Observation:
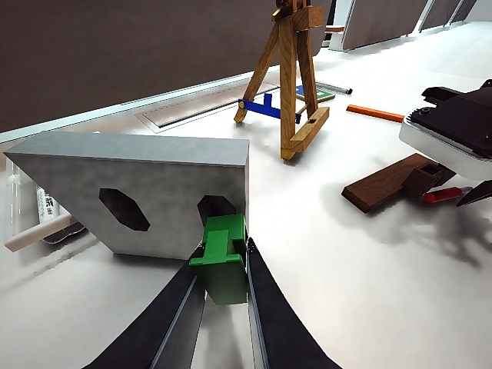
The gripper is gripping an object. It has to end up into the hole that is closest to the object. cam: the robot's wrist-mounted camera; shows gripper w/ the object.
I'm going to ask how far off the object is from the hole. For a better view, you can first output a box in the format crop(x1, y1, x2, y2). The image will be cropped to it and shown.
crop(170, 140, 330, 300)
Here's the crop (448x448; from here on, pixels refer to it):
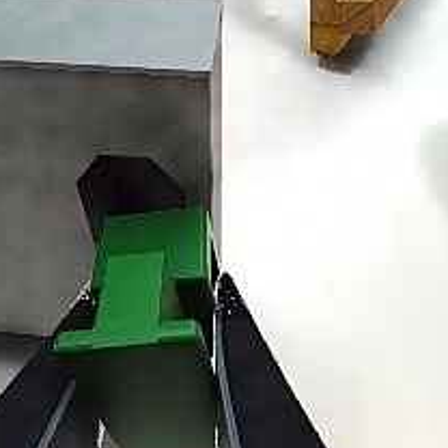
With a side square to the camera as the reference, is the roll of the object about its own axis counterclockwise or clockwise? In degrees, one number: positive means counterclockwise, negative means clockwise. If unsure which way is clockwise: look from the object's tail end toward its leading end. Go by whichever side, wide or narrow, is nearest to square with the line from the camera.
14
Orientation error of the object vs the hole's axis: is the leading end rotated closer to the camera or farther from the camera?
farther
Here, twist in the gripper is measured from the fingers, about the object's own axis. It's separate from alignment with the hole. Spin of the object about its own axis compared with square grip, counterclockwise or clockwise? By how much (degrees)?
counterclockwise, 8°
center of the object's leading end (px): (167, 250)
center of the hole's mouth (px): (137, 223)
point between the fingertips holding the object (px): (165, 298)
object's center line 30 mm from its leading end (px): (157, 388)
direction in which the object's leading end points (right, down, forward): [-0.02, -0.62, 0.79]
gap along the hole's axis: 6.3 mm
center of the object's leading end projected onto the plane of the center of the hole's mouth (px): (171, 226)
